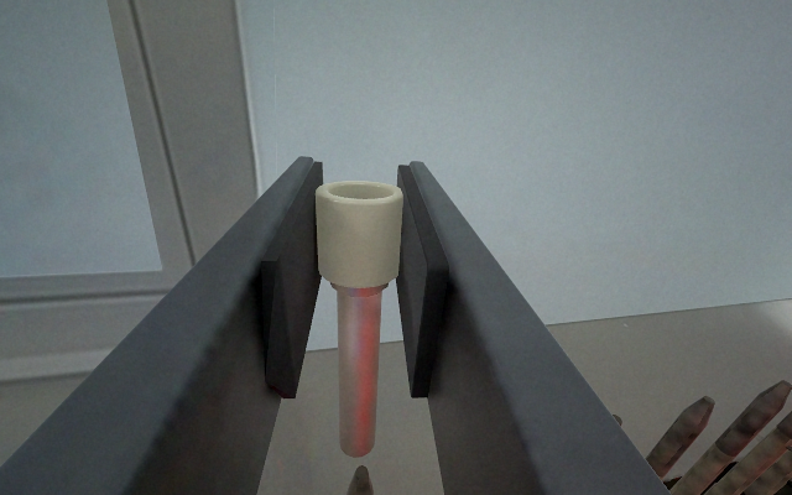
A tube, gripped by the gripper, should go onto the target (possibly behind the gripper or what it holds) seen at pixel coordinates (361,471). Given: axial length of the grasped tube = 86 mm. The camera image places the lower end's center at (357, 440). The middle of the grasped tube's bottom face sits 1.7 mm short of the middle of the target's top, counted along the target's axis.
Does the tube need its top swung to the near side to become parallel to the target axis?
yes

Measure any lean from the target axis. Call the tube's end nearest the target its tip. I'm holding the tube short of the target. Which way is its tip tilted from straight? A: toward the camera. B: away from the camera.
A

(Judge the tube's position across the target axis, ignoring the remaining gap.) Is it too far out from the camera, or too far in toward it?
Too far out from the camera, 9.1 mm.

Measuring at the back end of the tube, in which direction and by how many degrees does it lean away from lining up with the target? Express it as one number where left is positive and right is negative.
+2°
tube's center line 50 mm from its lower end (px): (359, 317)
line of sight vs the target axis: 28°
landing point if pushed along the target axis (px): (357, 443)
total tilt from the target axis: 5°
